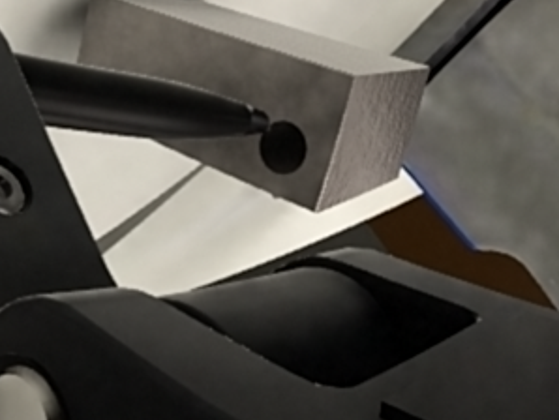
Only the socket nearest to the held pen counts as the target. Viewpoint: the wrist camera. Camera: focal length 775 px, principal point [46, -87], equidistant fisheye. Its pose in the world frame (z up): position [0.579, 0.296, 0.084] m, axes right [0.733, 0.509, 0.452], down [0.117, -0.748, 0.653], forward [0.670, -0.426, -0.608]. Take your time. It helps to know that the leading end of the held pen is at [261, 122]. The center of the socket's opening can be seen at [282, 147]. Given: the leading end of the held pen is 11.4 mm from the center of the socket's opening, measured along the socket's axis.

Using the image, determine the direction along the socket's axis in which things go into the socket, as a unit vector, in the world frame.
[1.00, -0.03, 0.00]
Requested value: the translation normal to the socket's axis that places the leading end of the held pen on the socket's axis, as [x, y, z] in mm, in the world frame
[-0.1, -5.4, 2.5]
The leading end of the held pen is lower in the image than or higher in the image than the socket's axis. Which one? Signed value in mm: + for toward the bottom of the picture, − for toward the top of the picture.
-4.9
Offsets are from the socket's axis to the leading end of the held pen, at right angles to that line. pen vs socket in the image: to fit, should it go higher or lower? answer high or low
low
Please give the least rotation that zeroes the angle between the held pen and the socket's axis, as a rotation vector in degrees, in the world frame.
[0, 12, 0]
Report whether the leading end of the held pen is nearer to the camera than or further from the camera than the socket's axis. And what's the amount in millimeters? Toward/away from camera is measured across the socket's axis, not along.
nearer, 3.4 mm
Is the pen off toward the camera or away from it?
toward
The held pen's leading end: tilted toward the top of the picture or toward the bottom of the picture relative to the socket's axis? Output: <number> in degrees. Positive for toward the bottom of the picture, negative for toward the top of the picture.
10
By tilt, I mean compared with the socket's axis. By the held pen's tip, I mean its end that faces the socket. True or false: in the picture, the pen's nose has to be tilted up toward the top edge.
True
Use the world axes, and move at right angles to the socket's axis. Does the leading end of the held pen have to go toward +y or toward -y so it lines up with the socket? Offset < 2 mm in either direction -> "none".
-y
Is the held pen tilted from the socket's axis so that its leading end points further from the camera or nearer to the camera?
nearer
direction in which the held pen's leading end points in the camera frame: [0.80, 0.26, 0.54]
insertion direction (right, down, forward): [0.72, 0.14, 0.68]
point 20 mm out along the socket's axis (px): [220, 161]
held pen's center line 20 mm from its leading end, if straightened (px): [189, 133]
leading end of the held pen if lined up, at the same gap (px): [249, 155]
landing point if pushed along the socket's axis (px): [294, 117]
